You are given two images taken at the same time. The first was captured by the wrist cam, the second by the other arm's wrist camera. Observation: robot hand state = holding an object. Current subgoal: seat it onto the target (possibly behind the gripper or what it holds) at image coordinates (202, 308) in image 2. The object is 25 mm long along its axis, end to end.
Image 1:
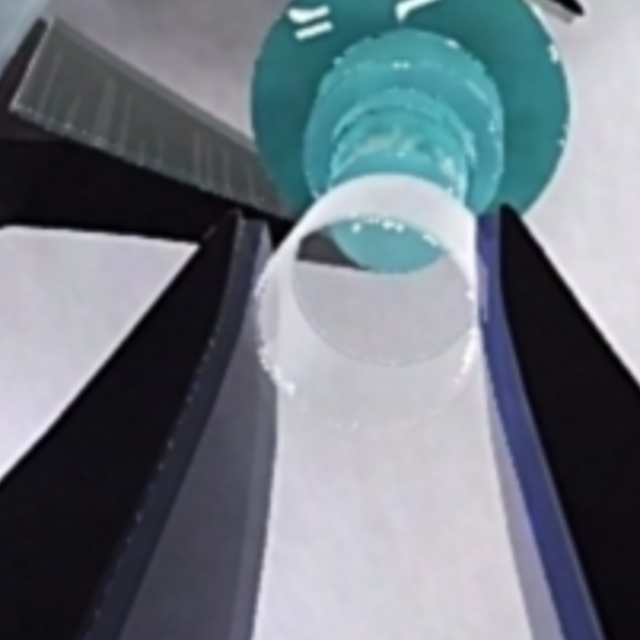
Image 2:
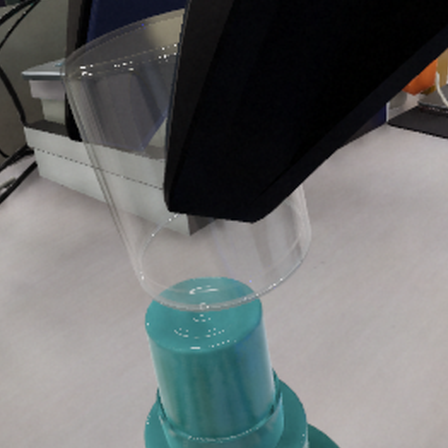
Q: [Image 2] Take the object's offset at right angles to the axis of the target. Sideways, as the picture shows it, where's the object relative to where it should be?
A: Too far right
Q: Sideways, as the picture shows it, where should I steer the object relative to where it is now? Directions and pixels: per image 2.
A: Further left
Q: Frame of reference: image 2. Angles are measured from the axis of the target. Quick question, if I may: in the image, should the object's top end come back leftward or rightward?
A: It should come back 9° rightward.
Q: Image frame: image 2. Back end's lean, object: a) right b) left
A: b
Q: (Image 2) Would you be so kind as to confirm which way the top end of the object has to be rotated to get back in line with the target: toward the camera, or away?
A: Away
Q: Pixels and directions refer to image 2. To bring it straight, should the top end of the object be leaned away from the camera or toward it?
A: Lean it 6 degrees away from the camera.
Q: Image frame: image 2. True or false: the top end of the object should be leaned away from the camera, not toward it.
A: True
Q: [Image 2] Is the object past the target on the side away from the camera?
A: Yes
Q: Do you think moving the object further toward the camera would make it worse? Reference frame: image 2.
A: No
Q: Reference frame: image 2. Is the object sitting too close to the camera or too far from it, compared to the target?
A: Too far
